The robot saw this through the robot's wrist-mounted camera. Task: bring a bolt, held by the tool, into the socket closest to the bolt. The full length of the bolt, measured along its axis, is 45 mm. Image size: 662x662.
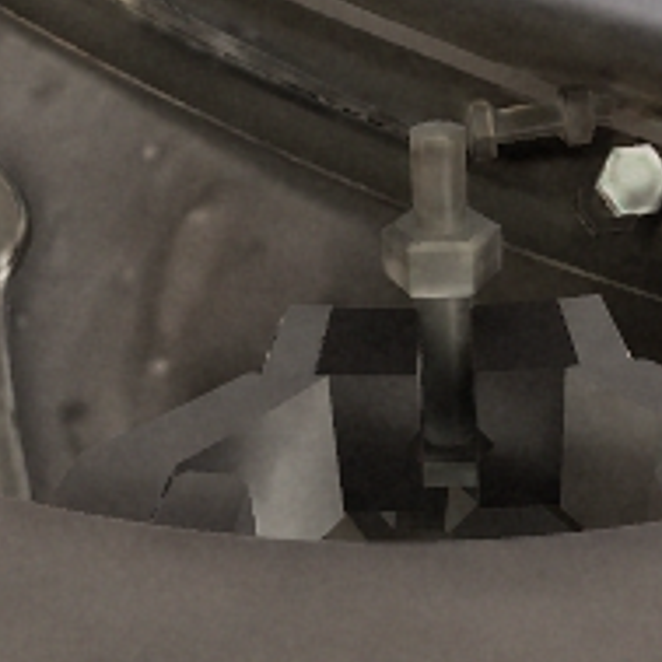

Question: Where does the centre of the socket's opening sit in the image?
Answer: (422, 501)

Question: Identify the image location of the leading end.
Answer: (449, 460)

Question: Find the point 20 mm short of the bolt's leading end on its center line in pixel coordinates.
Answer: (444, 332)

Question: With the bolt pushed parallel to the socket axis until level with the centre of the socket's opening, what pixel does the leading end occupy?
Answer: (447, 487)

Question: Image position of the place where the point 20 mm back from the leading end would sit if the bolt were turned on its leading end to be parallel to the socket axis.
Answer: (462, 322)

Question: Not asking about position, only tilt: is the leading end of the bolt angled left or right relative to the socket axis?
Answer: Right

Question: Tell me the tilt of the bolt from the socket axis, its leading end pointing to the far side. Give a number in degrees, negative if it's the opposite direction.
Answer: 7

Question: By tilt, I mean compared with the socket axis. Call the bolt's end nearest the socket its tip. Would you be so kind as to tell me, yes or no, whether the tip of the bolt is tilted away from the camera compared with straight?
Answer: Yes

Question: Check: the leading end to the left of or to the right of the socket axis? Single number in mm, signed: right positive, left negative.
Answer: 2.8

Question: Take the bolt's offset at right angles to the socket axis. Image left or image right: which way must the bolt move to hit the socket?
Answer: Image left

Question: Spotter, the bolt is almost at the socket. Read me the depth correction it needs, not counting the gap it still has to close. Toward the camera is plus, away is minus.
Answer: +3.4 mm

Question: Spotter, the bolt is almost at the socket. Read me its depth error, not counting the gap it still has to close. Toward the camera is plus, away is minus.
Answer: -3.4 mm

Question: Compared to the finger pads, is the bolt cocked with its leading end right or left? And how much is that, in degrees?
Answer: 0°
